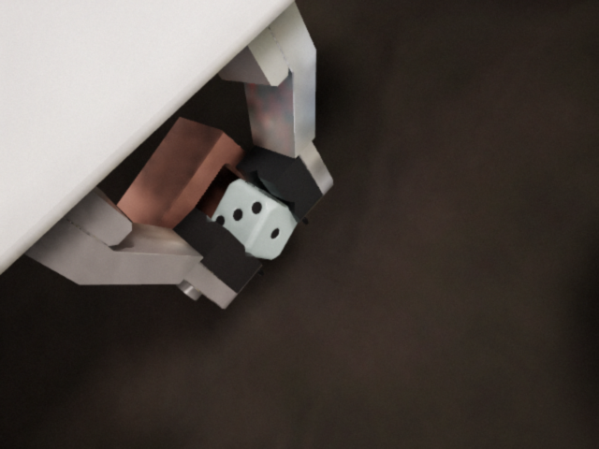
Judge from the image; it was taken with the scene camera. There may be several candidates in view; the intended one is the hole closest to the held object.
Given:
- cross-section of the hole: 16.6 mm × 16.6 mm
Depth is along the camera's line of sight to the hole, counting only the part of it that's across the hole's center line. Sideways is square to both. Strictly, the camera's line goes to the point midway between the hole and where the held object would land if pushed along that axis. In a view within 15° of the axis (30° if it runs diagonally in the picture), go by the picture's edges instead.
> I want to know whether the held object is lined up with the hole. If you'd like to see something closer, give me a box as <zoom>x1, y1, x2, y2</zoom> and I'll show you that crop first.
<zoom>150, 110, 310, 270</zoom>
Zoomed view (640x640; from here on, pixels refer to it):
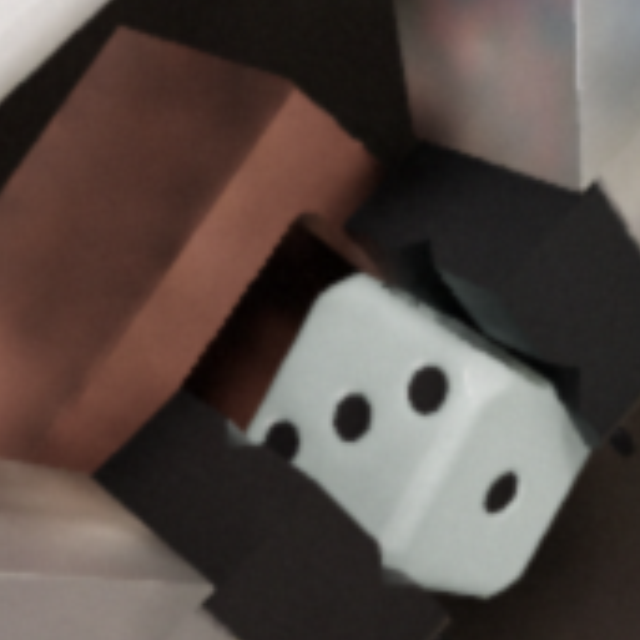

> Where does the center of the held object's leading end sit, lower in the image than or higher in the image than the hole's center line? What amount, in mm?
Lower, 0.6 mm

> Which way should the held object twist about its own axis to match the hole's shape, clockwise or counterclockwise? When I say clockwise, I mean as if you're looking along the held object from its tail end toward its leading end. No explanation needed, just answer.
Clockwise

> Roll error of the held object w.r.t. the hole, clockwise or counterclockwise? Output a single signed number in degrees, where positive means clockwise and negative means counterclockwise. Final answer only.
-12.0

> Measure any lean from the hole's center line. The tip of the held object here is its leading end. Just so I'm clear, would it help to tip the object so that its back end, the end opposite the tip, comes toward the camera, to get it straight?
Yes

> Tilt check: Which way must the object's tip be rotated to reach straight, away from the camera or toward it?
The tip must be rotated 13.7° away from the camera.

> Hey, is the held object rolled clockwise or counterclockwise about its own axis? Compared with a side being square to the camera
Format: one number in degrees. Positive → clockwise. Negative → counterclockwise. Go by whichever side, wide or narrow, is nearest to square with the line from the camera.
-11.6

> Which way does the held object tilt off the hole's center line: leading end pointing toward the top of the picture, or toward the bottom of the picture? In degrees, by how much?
Up, 4.1 degrees

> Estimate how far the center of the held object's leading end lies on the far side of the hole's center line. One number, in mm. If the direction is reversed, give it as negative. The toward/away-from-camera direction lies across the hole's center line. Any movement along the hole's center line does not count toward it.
-0.2

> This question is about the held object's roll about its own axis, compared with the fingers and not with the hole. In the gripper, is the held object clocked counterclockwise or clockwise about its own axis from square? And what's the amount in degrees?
Counterclockwise, 22.7 degrees

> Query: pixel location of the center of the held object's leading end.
(349, 386)

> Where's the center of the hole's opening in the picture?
(320, 360)

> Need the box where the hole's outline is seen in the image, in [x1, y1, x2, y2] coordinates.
[169, 203, 452, 502]

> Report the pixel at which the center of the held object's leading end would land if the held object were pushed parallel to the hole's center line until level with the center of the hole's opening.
(313, 365)

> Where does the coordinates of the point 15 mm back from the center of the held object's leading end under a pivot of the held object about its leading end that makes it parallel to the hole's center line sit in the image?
(472, 457)

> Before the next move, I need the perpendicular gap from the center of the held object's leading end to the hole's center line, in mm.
0.6 mm
